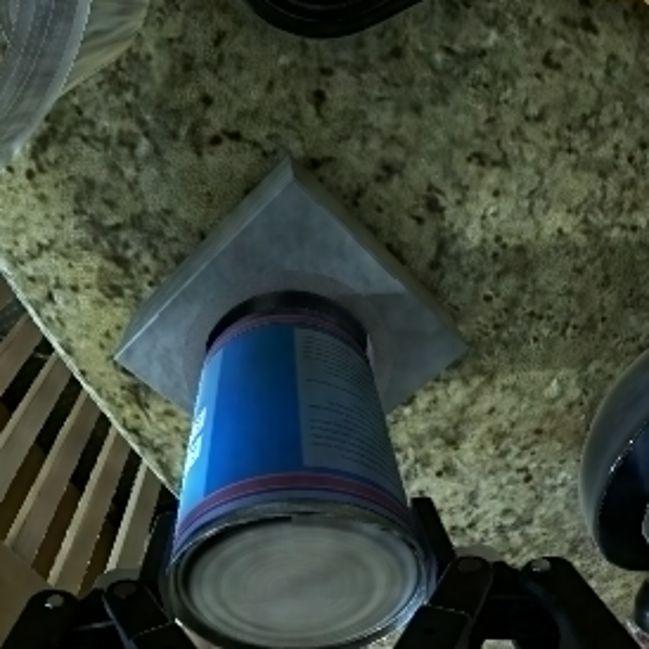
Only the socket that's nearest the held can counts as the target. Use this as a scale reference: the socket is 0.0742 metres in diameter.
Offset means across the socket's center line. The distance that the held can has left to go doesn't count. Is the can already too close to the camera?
No

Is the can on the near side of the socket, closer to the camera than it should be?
No

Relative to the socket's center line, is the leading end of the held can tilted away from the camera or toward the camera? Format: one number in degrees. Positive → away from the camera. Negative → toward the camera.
1

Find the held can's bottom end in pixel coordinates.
(286, 380)

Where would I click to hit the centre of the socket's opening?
(288, 367)

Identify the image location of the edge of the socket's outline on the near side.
(284, 290)

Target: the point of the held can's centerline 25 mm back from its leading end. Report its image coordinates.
(288, 415)

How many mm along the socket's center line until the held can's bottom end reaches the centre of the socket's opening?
5 mm

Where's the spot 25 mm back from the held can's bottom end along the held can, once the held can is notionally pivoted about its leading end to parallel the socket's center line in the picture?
(289, 415)

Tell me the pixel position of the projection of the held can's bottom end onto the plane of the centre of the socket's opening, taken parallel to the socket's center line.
(286, 374)
